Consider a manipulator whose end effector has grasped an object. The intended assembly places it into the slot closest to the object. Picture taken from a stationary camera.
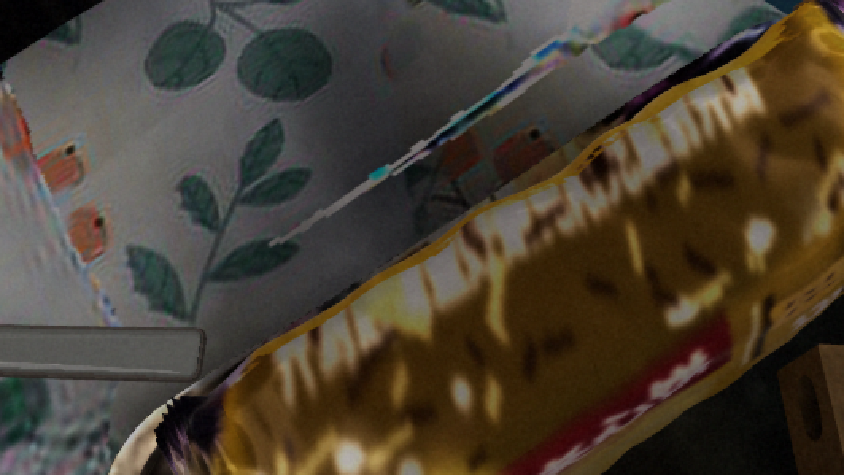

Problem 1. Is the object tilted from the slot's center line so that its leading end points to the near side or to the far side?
near side
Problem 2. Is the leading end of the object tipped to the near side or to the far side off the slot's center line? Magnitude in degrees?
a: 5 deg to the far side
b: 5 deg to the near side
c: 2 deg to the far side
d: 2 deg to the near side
b
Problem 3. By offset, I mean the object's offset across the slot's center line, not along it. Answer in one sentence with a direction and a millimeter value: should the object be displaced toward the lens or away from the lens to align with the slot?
It should be displaced 9 mm toward the lens.
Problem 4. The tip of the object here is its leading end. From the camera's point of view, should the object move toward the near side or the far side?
Toward the near side.
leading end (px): [204, 355]
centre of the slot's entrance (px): [809, 407]
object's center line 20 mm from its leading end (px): [104, 351]
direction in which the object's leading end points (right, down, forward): [1.00, 0.04, 0.08]
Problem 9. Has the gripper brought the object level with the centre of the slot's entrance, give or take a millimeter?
no
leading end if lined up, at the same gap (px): [196, 381]
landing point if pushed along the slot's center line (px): [785, 383]
